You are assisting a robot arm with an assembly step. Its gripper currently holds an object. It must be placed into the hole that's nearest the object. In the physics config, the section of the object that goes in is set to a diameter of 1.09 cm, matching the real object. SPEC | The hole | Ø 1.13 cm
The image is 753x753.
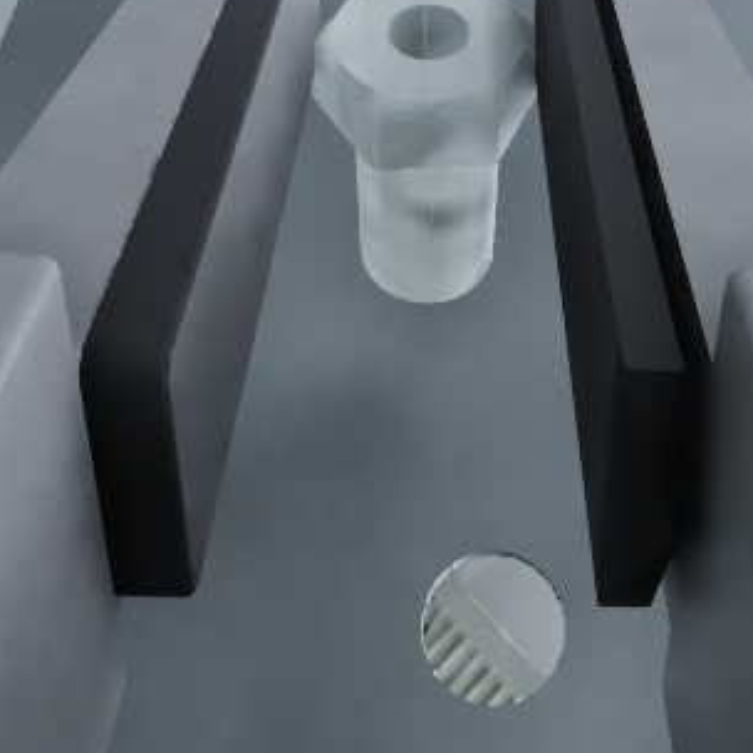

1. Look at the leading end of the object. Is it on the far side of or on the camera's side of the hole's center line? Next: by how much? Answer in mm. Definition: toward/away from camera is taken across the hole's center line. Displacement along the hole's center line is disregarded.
Far side, 24 mm
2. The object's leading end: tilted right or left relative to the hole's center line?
Left
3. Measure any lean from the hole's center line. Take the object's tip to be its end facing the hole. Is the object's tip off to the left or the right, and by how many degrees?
The left, 7.2°
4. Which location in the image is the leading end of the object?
[426, 252]
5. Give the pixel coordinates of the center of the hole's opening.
[492, 625]
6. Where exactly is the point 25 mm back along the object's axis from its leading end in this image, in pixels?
[428, 31]
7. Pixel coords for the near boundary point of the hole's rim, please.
[509, 705]
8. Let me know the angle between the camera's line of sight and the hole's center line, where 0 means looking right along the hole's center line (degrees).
18.9°
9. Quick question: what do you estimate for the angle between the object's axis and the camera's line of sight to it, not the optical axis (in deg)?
37.0°
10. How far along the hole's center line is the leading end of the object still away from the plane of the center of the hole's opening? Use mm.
17 mm
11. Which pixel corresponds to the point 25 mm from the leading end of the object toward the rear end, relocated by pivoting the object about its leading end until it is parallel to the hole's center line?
[385, 42]
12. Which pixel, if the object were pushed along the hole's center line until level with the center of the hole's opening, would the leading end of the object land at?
[447, 357]
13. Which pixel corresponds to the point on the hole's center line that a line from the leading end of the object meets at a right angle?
[474, 536]
